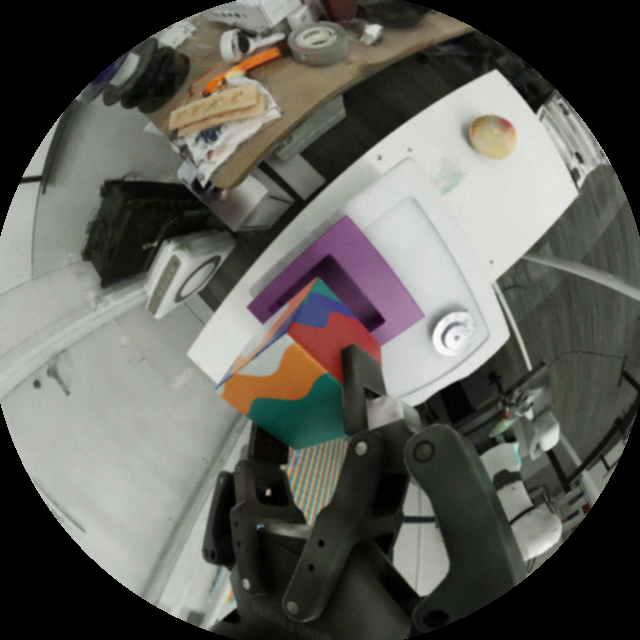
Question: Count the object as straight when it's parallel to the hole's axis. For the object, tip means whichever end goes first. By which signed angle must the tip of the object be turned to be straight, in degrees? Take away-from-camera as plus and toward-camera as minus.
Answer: +5.4°

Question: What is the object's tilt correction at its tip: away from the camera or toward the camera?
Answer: The tip needs 5.4° away from the camera.

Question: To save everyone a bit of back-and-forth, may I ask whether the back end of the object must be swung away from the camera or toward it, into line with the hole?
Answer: Toward

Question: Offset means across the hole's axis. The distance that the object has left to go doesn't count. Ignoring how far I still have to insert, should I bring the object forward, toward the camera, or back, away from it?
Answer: I should bring it forward.

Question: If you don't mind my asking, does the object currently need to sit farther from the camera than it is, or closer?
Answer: closer

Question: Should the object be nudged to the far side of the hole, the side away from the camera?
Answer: No
